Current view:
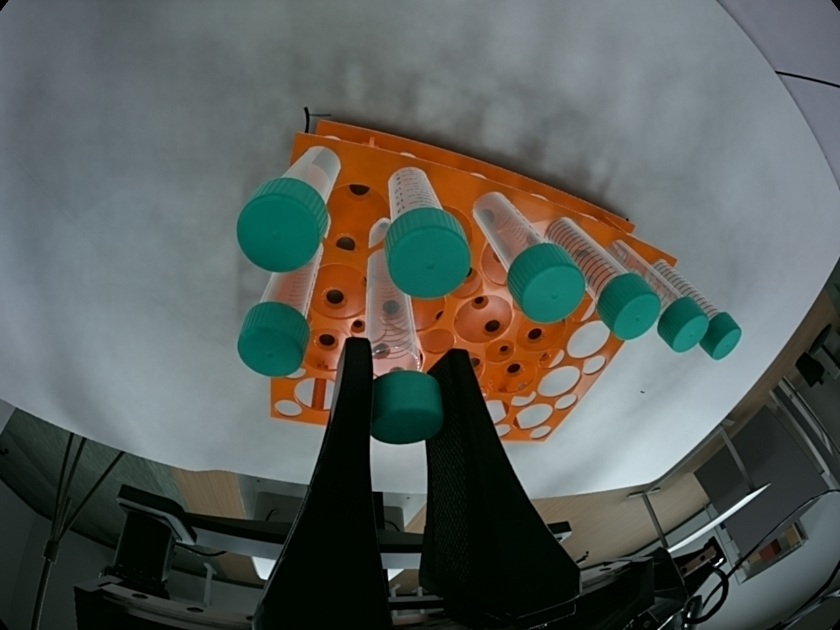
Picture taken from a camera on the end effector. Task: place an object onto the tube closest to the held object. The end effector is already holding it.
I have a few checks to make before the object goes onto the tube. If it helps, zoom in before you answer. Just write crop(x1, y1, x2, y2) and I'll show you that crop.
crop(330, 300, 470, 440)
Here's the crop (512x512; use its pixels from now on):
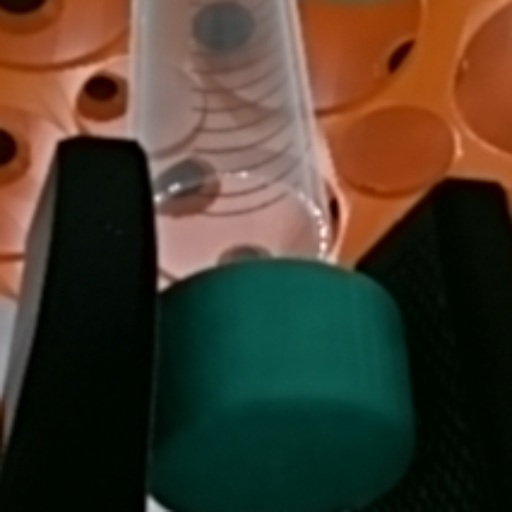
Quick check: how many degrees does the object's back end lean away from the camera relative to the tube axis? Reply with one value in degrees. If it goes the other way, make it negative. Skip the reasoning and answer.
6
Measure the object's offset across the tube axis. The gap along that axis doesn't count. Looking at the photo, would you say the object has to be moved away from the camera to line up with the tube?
No
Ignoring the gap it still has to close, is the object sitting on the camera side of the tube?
No
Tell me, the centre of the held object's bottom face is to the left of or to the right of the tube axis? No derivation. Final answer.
right
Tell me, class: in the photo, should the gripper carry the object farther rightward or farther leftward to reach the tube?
It should carry it farther leftward.
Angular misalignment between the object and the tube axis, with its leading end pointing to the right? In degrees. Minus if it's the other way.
-2
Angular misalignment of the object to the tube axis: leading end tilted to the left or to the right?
left
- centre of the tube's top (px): [228, 246]
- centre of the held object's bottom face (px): [261, 342]
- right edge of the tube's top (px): [332, 238]
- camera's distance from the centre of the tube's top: 10.5 cm
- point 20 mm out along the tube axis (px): [243, 449]
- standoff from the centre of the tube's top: 0.91 cm
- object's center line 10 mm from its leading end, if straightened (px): [271, 449]
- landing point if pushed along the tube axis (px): [254, 257]
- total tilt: 6 degrees
